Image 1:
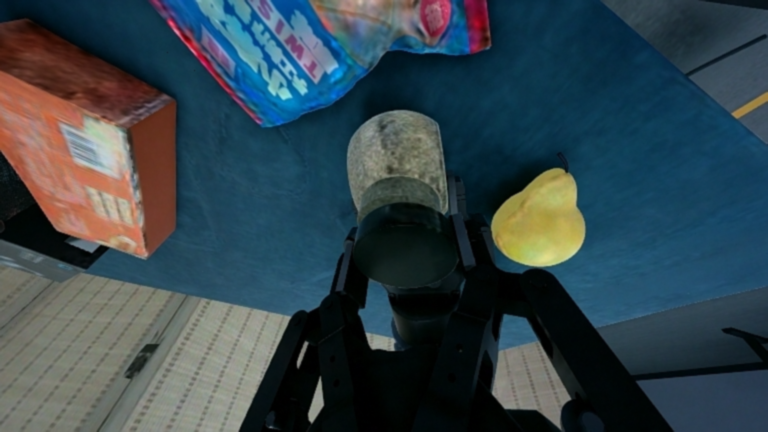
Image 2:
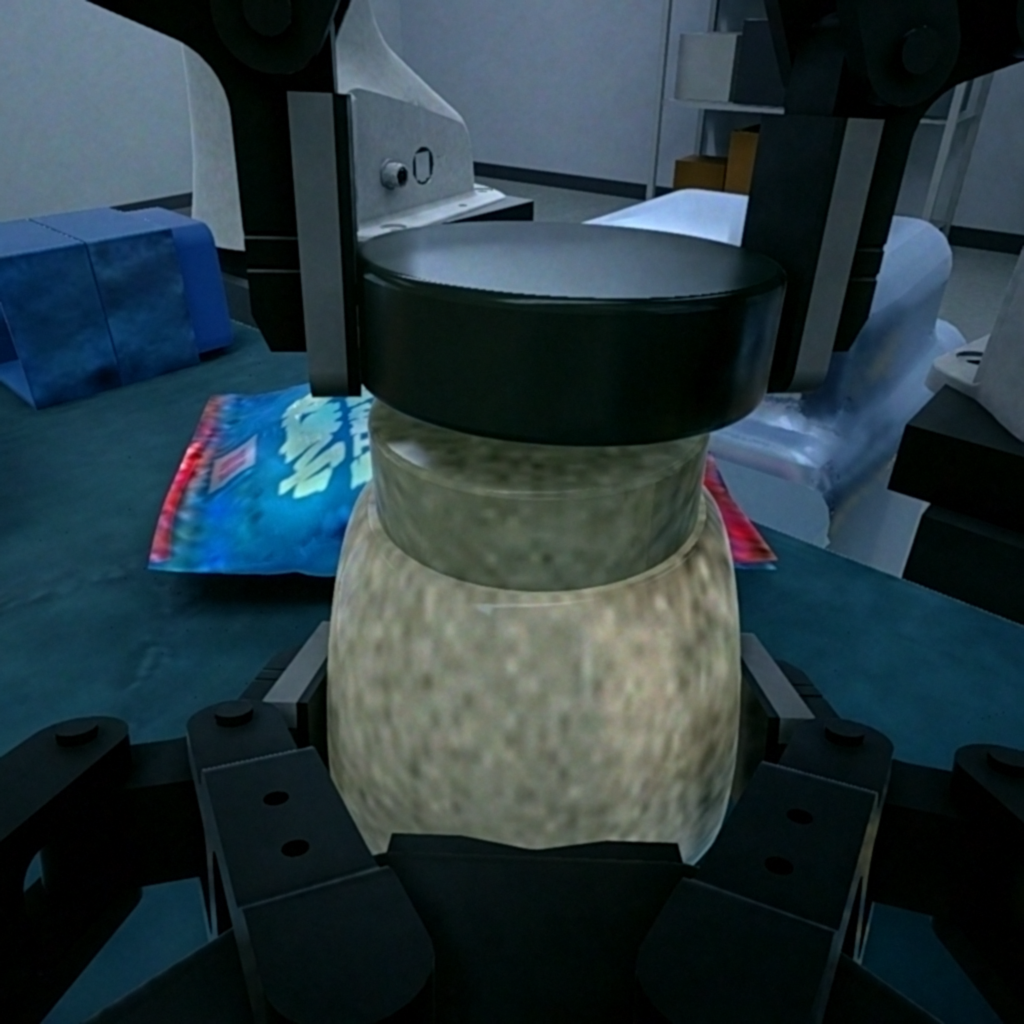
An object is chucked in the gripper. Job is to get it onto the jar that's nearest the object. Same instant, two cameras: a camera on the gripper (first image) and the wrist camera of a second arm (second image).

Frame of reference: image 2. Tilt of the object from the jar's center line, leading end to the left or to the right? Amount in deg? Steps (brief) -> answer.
Leading end at (559, 372)
10 mm back along its center line: (563, 306)
If it were straight, that would be at (561, 307)
The difference has a component of 2.1 px to the right
At about 6.87 px/mm, that's 2.1 / 6.87 = 0.3 mm
Its rear end leans asin(0.3 / 10) = 2° that way, so its leading end points to the left
Final answer: 2° left
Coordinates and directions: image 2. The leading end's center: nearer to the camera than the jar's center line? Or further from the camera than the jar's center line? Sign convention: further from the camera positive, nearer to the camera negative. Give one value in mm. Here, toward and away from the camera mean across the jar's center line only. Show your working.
Image 2: leading end at (559, 372), jar at (538, 405)
Image 1: leading end at (404, 238), jar at (399, 225)
Let g be the gap along the axis, d the offset away from image 2's camera, and s the offset to the right in image 2
s ≈ 3.1 mm
In image 2 it looks 5.1 mm out along the axis: 0.91 g + 0.42 d - 0.01 s = 5.1
In image 1 it looks 7.5 mm out along the axis: 0.77 g - 0.62 d - 0.14 s = 7.5
Solving: g = 7.3 mm, d = -3.7 mm
Final answer: -3.7
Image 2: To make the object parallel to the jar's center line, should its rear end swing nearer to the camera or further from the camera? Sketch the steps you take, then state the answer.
Leading end at (559, 372)
10 mm back along its center line: (563, 306)
If it were straight, that would be at (561, 307)
The difference has a component of 1.9 px further from the camera
At about 2.2 px/mm, that's 1.9 / 2.2 = 0.9 mm
Its rear end leans asin(0.9 / 10) = 5° that way, so its leading end points nearer to the camera
Final answer: Nearer
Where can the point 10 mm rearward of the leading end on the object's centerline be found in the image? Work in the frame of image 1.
(404, 250)
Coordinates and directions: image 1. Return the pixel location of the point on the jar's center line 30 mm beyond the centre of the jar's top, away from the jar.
(397, 267)
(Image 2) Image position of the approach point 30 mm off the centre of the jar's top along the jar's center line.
(542, 211)
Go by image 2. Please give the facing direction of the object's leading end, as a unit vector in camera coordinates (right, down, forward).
[-0.04, 0.89, 0.46]
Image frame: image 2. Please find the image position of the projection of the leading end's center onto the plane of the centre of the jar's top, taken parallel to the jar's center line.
(557, 416)
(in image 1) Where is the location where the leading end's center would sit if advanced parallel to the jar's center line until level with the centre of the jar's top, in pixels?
(404, 229)
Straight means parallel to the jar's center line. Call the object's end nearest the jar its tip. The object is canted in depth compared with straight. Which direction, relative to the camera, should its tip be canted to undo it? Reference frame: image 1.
Toward the camera
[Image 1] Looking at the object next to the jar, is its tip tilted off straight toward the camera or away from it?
Its tip is tilted off away from the camera.
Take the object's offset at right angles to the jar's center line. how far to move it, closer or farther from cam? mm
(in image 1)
closer, 2.9 mm
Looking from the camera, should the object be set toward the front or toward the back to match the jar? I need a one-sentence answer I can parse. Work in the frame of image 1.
It should be set toward the front.
